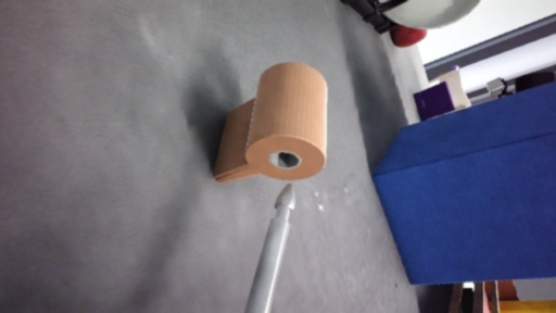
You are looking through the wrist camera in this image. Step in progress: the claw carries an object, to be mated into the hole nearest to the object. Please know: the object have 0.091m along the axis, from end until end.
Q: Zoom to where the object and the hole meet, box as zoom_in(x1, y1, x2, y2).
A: zoom_in(210, 120, 350, 260)
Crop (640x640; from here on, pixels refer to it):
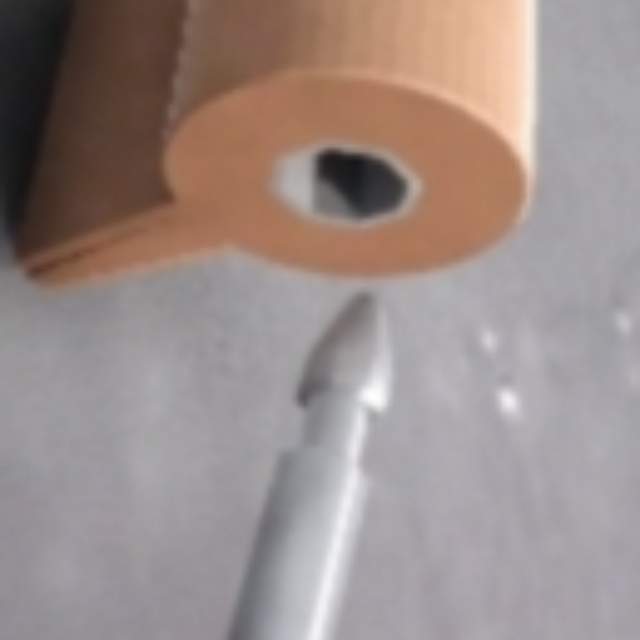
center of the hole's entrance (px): (344, 186)
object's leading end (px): (366, 300)
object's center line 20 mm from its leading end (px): (313, 504)
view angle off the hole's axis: 57°
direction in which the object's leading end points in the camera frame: [0.22, -0.70, 0.68]
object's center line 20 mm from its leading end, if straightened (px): (346, 531)
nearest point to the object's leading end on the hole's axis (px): (334, 287)
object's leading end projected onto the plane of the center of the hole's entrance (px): (375, 200)
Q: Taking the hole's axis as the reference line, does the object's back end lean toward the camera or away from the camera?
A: toward
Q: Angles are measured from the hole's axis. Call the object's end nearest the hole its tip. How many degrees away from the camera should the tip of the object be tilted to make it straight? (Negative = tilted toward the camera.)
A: -10°
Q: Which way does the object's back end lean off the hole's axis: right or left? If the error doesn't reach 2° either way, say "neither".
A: left
